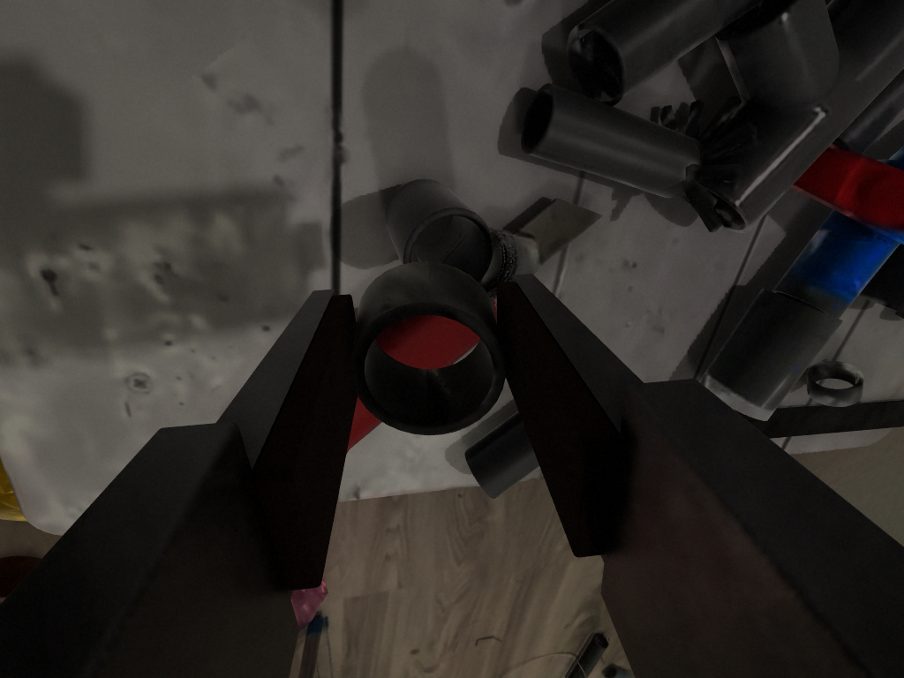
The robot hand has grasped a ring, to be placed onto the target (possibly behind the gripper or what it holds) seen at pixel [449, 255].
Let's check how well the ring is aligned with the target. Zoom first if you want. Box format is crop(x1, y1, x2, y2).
crop(210, 170, 580, 540)
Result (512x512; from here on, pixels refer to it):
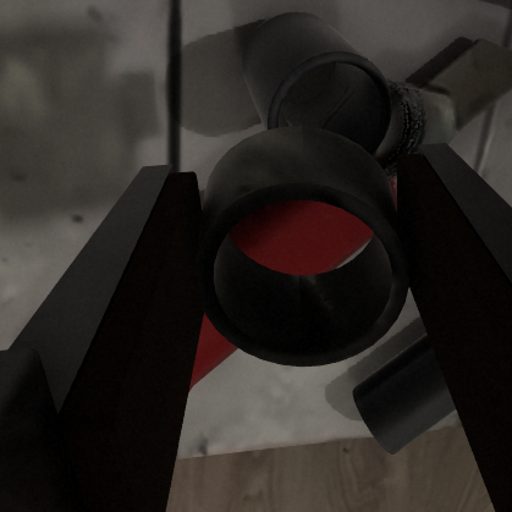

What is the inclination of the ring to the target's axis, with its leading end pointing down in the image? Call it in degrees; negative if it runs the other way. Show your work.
Leading end at (300, 209)
10 mm back along its center line: (303, 245)
If it were straight, that would be at (317, 243)
The difference has a component of 1.5 px down in the image
At about 6.78 px/mm, that's 1.5 / 6.78 = 0.2 mm
Its rear end leans asin(0.2 / 10) = 1° that way, so its leading end points up in the image
Answer: -1

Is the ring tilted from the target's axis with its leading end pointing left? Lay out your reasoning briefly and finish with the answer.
Leading end at (300, 209)
10 mm back along its center line: (303, 245)
If it were straight, that would be at (317, 243)
The difference has a component of 13.8 px left
At about 7.7 px/mm, that's 13.8 / 7.7 = 1.8 mm
Its rear end leans asin(1.8 / 10) = 10° that way, so its leading end points right
Answer: no

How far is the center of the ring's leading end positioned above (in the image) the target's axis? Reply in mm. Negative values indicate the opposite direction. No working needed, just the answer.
-0.1
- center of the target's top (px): (331, 117)
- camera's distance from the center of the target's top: 12.7 cm
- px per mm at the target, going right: 5.0
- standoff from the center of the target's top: 36.7 mm
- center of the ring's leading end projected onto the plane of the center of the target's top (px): (259, 124)
